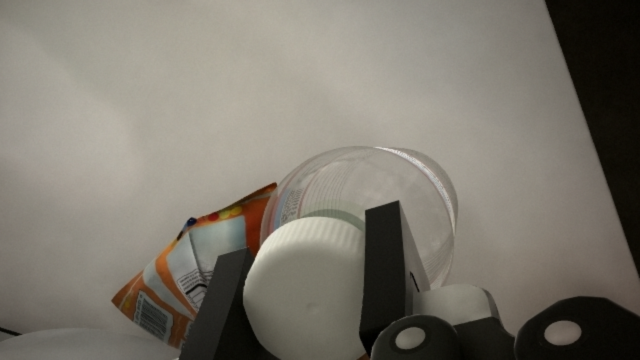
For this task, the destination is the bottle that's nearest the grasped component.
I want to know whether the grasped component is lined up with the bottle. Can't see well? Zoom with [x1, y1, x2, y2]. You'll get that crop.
[210, 80, 490, 360]
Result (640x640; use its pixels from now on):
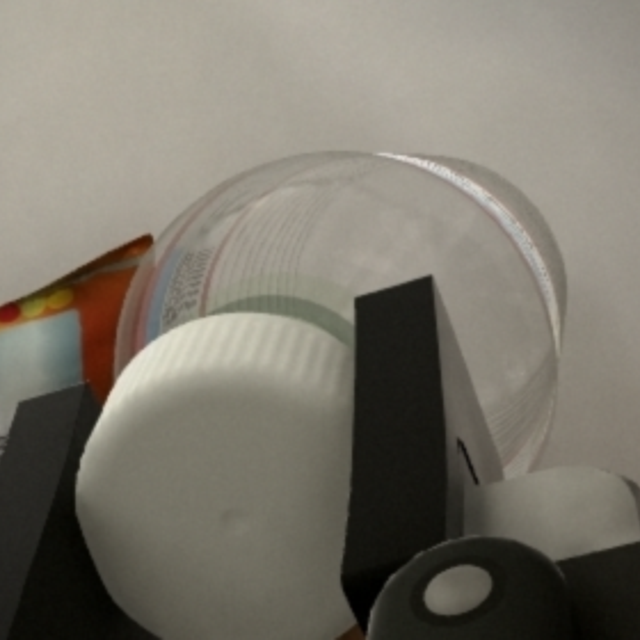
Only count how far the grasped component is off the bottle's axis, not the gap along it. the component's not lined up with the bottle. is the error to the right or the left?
to the right
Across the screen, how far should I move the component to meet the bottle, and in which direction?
6.5 mm to the left
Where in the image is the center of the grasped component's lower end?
x=252, y=459
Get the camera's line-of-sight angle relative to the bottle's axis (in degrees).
16
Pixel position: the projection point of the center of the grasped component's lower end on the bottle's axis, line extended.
x=181, y=489
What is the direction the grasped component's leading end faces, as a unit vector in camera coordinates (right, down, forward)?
[0.13, -0.29, 0.95]
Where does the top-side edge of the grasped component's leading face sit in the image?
x=247, y=312
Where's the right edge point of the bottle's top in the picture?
x=395, y=422
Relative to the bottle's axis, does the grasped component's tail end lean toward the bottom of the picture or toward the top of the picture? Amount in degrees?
15° down
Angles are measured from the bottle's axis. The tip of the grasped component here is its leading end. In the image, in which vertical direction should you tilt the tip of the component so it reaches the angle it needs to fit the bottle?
Down
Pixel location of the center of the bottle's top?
x=272, y=417
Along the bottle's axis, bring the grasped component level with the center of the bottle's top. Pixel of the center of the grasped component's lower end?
x=328, y=394
